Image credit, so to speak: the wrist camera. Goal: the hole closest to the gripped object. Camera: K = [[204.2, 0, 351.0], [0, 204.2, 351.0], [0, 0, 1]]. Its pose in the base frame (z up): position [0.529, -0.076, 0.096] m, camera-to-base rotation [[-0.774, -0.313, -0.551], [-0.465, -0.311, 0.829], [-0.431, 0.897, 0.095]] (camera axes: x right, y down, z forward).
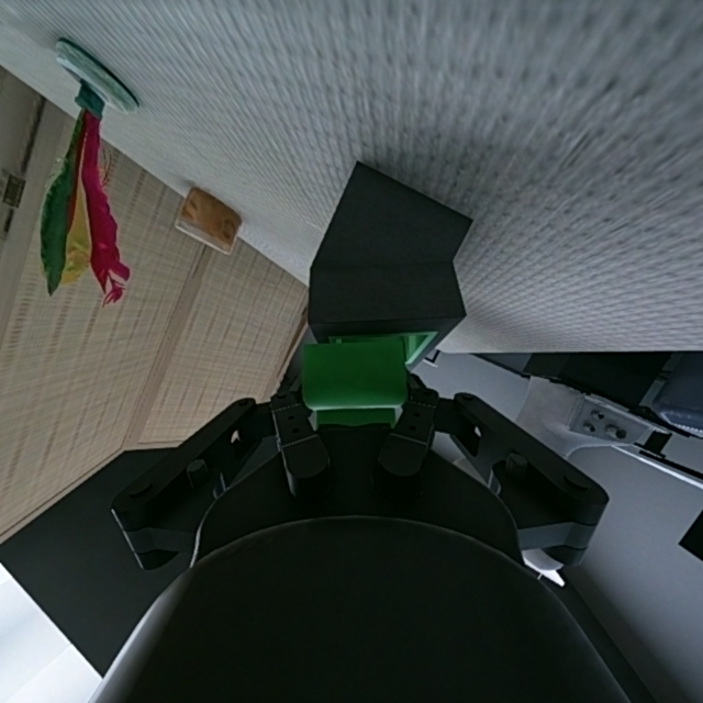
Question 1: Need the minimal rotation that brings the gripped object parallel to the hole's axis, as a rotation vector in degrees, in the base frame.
[0, -1, -1]
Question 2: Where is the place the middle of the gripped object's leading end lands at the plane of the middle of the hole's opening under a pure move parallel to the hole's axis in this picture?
(353, 348)
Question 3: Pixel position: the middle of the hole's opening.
(377, 352)
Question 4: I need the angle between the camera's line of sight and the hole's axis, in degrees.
70.9
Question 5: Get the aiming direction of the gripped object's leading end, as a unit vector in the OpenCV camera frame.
[-0.02, -0.94, 0.35]
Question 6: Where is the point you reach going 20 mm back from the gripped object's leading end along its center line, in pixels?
(354, 384)
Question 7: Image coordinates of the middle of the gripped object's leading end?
(353, 358)
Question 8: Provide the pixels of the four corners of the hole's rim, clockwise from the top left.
(335, 339), (428, 334), (407, 362), (341, 364)
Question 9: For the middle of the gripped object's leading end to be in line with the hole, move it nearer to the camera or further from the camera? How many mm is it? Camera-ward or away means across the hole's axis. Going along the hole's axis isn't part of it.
Hard to tell from this view: probably between 7.0 mm further and 19.0 mm further. I'd look again from closer, or from another side.
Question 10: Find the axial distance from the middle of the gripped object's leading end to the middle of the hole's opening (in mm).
8.2
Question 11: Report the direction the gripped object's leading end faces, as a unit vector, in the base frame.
[0.12, 0.59, -0.80]
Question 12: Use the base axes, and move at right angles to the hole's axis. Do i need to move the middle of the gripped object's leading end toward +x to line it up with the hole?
no
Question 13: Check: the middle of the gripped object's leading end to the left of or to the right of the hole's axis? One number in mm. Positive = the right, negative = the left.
-19.5
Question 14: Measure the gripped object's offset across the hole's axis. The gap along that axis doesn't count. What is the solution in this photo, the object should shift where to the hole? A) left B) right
B
